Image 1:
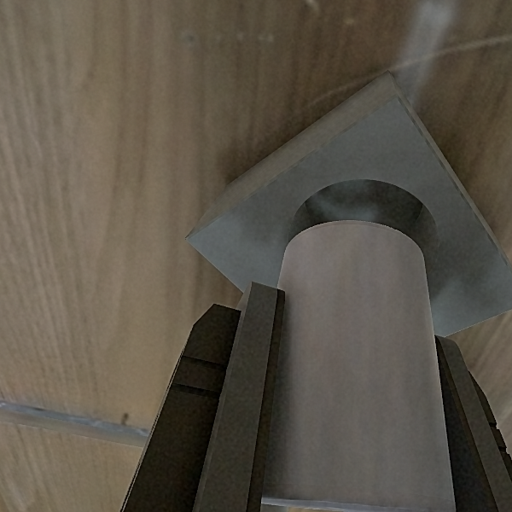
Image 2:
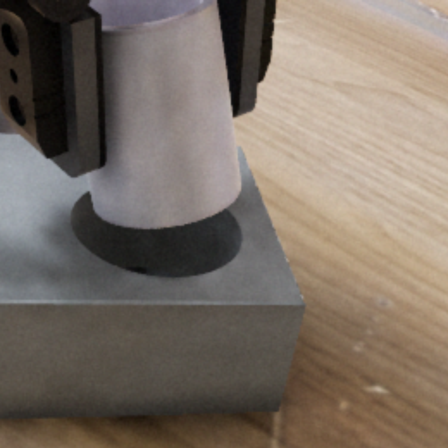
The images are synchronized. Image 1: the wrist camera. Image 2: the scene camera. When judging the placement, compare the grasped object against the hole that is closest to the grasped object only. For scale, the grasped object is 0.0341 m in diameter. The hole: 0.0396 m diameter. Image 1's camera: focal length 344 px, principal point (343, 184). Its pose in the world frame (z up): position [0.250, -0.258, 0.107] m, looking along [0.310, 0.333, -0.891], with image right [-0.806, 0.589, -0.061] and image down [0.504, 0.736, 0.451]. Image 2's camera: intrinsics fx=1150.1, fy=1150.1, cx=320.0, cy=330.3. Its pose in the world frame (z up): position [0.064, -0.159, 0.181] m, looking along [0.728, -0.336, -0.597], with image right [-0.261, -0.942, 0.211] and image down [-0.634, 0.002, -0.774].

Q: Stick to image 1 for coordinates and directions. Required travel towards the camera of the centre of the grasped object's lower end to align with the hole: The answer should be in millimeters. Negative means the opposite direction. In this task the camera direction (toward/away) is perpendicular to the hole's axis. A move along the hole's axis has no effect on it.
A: -0.5
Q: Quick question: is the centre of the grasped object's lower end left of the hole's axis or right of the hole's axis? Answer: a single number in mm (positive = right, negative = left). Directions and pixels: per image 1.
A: -2.2
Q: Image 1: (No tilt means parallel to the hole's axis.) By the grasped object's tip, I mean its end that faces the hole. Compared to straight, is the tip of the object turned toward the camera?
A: Yes
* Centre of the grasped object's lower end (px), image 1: (353, 263)
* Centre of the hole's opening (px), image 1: (362, 246)
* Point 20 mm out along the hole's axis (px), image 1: (361, 304)
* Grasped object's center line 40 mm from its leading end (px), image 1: (344, 476)
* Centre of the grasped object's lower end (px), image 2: (167, 196)
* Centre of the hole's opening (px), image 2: (157, 225)
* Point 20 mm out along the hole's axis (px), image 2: (169, 150)
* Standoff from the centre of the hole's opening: 7.2 mm
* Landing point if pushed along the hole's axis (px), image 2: (163, 222)
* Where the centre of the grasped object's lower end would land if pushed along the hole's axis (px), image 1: (354, 245)
